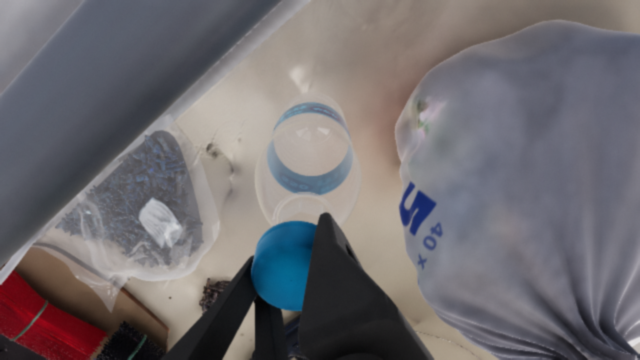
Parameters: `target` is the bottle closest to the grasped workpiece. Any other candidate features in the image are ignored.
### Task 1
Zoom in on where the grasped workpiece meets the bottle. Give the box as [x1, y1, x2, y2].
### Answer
[220, 140, 390, 310]
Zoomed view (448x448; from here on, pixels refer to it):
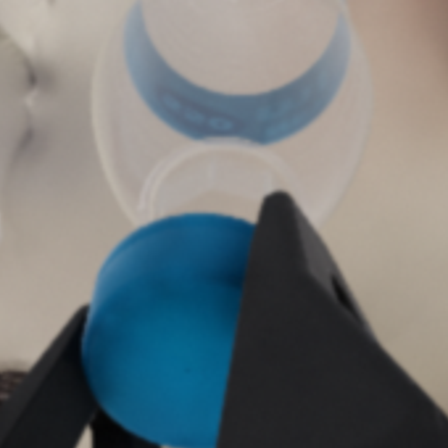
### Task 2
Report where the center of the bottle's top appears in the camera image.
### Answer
(222, 254)
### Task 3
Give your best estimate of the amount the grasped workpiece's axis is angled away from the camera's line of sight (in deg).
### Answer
38
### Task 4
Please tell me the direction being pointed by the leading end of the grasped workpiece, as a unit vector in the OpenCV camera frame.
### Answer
[0.01, -0.46, 0.89]
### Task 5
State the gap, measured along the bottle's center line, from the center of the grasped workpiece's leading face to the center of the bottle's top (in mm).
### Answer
19.2
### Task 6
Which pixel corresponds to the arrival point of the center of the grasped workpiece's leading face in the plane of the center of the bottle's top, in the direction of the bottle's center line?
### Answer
(210, 241)
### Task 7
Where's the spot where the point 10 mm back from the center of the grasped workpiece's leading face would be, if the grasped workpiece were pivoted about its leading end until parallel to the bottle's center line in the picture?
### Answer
(200, 342)
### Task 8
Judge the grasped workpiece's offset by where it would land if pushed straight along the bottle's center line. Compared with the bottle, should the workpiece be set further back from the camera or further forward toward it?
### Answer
Further back
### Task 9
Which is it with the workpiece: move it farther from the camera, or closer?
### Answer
Move it farther from the camera, 2.3 mm.
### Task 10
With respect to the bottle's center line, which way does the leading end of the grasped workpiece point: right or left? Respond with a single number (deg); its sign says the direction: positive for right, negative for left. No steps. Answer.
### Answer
0
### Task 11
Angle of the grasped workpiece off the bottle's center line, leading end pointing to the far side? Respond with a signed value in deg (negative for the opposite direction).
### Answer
-6
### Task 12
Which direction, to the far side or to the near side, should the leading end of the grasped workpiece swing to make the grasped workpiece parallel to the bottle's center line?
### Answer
far side
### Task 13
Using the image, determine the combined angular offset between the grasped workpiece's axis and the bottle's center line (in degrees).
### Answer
6
